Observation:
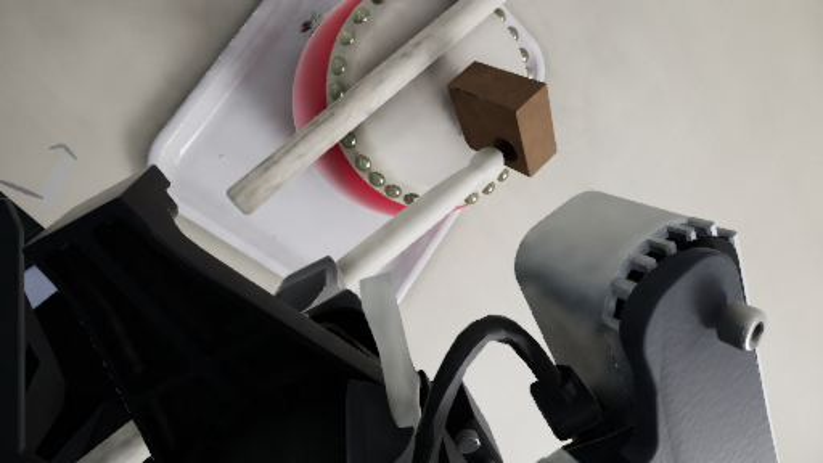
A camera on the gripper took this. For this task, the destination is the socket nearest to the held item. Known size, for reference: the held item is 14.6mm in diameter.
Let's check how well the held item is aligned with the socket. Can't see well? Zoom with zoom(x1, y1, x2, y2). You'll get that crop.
zoom(400, 90, 570, 260)
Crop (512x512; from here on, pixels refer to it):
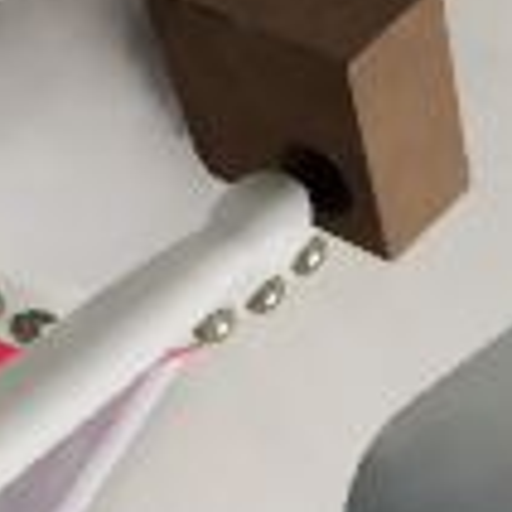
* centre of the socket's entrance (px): x=315, y=179
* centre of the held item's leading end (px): x=298, y=189
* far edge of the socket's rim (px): x=299, y=194
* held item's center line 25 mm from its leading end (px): x=190, y=275
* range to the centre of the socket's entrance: 24.0 cm
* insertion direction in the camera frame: [0.71, -0.67, 0.22]
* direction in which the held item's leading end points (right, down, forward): [0.74, -0.59, 0.33]
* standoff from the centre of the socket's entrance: 2.5 mm
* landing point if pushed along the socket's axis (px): x=308, y=180
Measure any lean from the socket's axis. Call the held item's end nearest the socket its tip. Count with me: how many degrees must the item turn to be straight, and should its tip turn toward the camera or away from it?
6.7 degrees, toward the camera.
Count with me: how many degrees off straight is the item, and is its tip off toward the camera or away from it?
6.7 degrees, away from the camera.
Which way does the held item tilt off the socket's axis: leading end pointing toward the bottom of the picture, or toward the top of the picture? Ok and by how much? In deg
4.1° down
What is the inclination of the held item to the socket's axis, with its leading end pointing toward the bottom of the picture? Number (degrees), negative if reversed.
4.1
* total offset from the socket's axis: 2.0 mm
